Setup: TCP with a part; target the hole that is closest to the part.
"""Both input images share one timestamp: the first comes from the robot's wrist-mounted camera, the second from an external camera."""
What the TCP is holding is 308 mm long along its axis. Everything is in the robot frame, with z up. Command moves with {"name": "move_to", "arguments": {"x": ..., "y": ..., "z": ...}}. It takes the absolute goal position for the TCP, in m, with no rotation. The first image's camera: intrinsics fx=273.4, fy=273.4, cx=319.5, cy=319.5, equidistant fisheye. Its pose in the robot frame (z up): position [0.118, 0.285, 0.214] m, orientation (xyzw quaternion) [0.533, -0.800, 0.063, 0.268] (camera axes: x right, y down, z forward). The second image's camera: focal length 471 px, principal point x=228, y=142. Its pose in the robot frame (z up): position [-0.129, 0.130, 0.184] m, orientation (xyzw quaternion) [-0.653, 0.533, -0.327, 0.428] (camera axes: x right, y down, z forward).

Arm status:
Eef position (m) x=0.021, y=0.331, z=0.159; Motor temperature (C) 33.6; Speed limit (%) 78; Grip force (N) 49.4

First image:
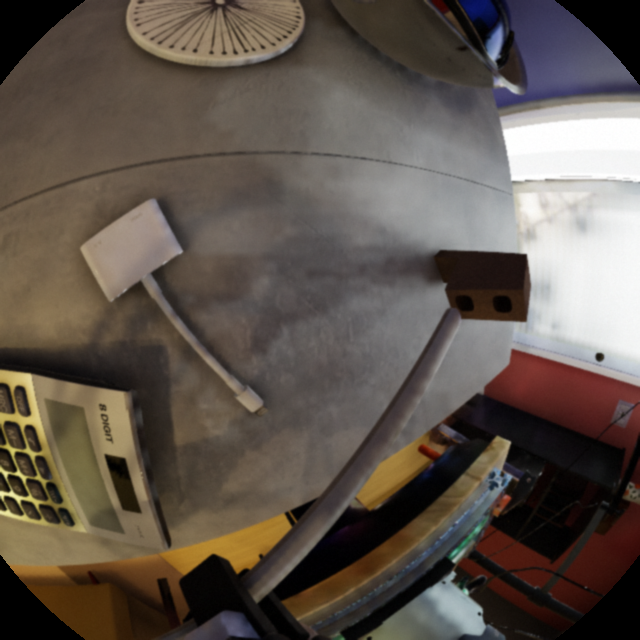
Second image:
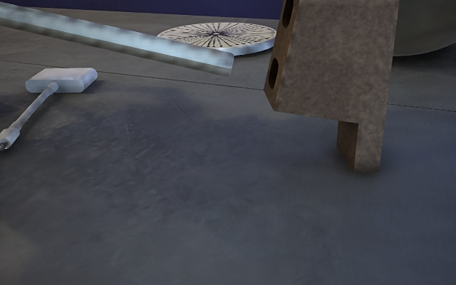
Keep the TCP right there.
{"name": "move_to", "arguments": {"x": 0.021, "y": 0.331, "z": 0.159}}

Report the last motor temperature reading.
33.6 C
